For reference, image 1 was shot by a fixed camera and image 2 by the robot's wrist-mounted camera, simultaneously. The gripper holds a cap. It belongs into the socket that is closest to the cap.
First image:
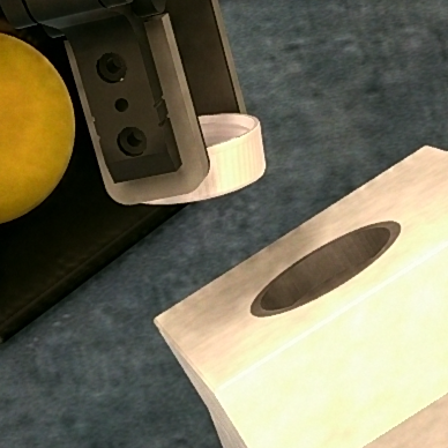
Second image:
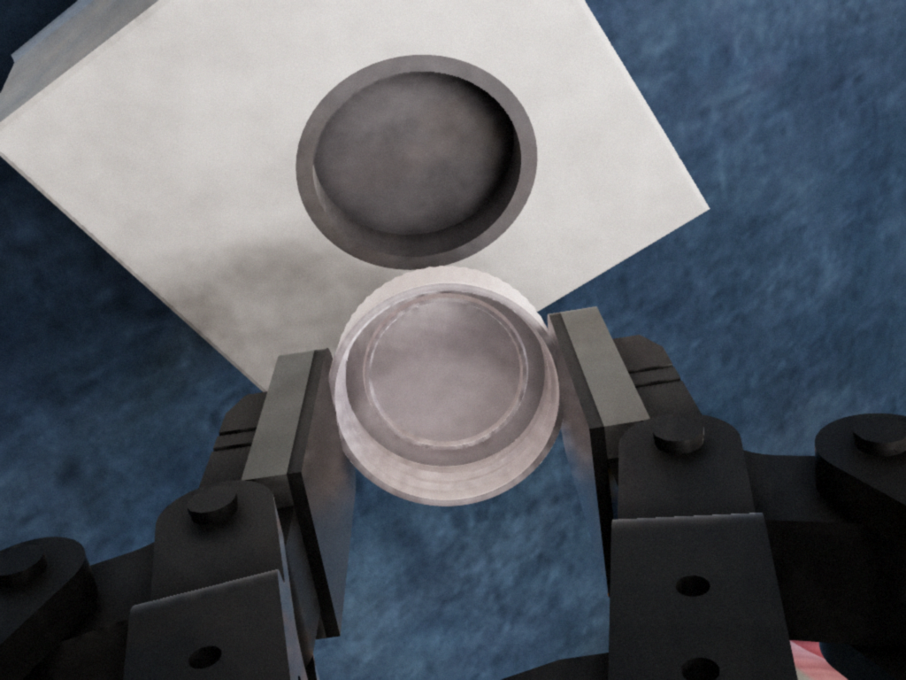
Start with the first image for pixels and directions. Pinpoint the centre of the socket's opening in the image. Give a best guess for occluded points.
[324, 268]
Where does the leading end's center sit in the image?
[195, 183]
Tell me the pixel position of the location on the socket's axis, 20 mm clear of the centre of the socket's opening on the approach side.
[279, 192]
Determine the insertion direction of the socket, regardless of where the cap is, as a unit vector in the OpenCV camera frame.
[0.53, 0.83, 0.19]
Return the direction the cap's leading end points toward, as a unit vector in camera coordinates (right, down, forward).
[0.19, 0.94, 0.29]
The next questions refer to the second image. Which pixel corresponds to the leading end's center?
[445, 370]
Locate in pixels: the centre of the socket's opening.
[418, 169]
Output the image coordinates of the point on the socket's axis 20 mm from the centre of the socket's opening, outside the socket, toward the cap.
[432, 238]
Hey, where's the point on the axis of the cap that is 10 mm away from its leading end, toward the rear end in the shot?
[447, 394]
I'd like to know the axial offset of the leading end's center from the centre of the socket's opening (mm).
30
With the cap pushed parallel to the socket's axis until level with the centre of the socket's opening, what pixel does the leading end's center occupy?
[423, 254]
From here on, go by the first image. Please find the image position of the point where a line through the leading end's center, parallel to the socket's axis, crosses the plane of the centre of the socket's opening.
[264, 295]
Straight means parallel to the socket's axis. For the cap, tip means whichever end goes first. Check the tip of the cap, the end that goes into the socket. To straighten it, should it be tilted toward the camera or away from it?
Toward the camera
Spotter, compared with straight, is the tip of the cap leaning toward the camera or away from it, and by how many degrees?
Away from the camera, 5°
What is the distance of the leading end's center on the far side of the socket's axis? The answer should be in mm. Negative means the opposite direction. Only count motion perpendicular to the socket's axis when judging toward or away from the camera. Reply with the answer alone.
+7
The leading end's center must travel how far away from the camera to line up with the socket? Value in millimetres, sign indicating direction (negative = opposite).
-7
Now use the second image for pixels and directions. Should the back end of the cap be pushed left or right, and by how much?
Right, 2°
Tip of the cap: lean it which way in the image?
Left
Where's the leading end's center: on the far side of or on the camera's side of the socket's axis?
Far side
